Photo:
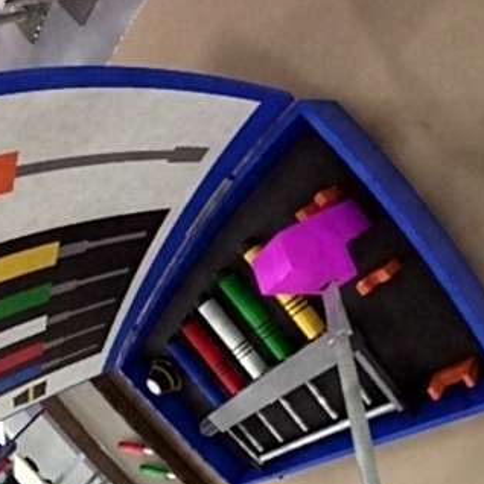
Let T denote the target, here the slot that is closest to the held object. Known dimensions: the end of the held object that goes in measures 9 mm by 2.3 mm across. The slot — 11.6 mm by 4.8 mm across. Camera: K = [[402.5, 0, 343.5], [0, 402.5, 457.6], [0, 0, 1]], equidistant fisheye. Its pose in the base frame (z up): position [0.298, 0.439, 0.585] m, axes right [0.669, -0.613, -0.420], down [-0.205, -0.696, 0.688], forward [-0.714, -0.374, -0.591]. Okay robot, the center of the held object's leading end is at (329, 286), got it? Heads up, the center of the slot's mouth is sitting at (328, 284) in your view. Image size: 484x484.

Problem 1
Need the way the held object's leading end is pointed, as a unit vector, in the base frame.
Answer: [-0.12, 0.66, -0.74]
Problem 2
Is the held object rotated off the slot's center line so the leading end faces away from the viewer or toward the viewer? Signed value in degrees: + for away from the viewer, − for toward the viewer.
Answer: 20
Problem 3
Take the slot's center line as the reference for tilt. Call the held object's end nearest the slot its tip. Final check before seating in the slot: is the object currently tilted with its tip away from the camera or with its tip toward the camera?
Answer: It is tilted with its tip 20° away from the camera.
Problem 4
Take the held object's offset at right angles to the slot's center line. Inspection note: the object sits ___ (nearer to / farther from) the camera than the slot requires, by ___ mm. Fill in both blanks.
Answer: Nearer to, 18 mm
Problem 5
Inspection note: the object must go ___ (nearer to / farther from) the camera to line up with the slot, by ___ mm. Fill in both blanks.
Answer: Farther from, 18 mm
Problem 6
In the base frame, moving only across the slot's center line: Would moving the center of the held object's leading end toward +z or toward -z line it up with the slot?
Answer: -z
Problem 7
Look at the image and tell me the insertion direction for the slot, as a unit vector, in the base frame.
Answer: [0.00, 0.88, -0.47]
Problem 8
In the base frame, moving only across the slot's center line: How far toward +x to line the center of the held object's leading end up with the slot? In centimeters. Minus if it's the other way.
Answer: -1.1
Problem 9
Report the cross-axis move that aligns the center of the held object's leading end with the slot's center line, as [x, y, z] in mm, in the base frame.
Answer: [-11.0, -6.5, -12.3]
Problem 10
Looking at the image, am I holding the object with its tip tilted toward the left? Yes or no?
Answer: No
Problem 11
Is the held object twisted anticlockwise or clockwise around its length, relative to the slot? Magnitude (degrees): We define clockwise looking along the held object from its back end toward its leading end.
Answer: Hard to tell from this view: somewhere between 2 degrees clockwise and 30 degrees anticlockwise. I'd look again from closer, or from another side.
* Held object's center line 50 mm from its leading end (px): (352, 395)
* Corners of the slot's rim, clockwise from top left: (316, 290), (333, 278), (341, 278), (324, 290)
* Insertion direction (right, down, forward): [-0.35, -0.94, -0.05]
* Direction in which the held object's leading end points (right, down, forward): [-0.18, -0.94, 0.28]
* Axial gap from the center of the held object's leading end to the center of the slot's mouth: 0.8 cm
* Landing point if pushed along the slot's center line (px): (322, 270)
